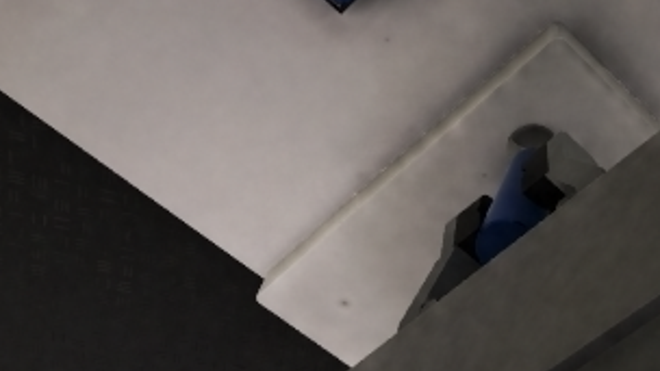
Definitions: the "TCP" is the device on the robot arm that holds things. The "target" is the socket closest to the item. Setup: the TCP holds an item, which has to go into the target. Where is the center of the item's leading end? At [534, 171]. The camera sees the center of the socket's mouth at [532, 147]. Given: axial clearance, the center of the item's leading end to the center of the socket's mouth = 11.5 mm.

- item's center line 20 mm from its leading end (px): [525, 198]
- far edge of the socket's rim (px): [533, 169]
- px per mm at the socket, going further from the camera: 2.7
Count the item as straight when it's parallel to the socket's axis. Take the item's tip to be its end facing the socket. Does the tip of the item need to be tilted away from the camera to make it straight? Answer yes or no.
no
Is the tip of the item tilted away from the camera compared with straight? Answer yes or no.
yes
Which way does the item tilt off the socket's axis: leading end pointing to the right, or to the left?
right
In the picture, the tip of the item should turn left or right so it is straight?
left
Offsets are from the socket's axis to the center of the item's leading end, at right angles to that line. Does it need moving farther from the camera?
No.
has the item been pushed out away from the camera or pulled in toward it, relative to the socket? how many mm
pushed out away from the camera, 2 mm
